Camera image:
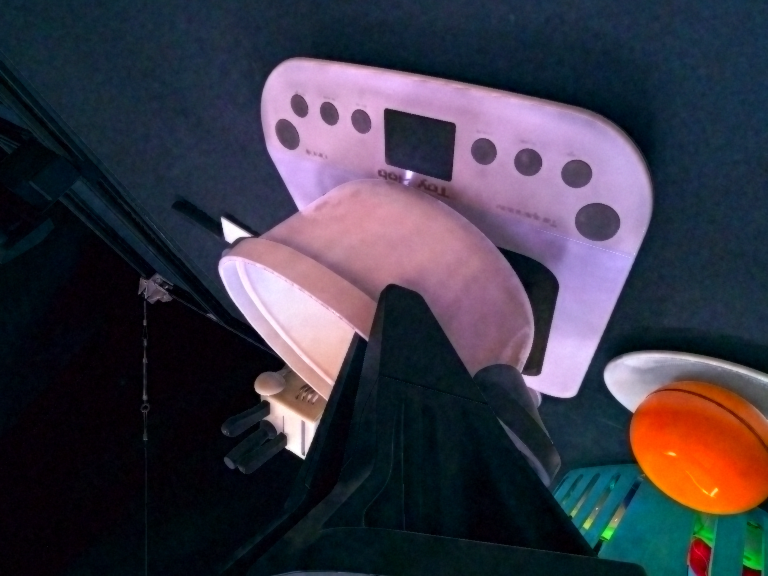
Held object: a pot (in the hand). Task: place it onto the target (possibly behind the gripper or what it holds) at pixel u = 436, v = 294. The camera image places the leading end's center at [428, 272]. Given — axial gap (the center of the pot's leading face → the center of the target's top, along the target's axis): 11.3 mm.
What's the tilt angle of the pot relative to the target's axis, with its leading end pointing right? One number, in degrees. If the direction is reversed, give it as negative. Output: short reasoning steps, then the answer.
Leading end at [428, 272]
10 mm back along its center line: [414, 288]
If it were straight, that would be at [416, 290]
The difference has a component of 3.3 px left
At about 2.44 px/mm, that's 3.3 / 2.44 = 1.4 mm
Its back end leans asin(1.4 / 10) = 8° that way, so its leading end points right
=> 8

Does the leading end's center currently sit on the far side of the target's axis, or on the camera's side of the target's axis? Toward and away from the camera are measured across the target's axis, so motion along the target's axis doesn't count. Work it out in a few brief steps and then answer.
Leading end at [428, 272], target at [436, 294]
Gap along the axis ≈ 11.3 mm
Pushed straight on, it lands at [440, 252]
Its miss has a component of 38.7 px towards the camera
Scale that way ≈ 0.96 px/mm
Offset = 38.7 / 0.96 = 40.3 mm
=> Camera's side

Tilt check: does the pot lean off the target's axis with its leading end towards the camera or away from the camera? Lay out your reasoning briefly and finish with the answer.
Leading end at [428, 272]
10 mm back along its center line: [414, 288]
If it were straight, that would be at [416, 290]
The difference has a component of 0.5 px towards the camera
At about 0.97 px/mm, that's 0.5 / 0.97 = 0.5 mm
Its back end leans asin(0.5 / 10) = 3° that way, so its leading end points away from the camera
=> Away
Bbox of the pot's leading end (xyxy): [341, 177, 533, 349]
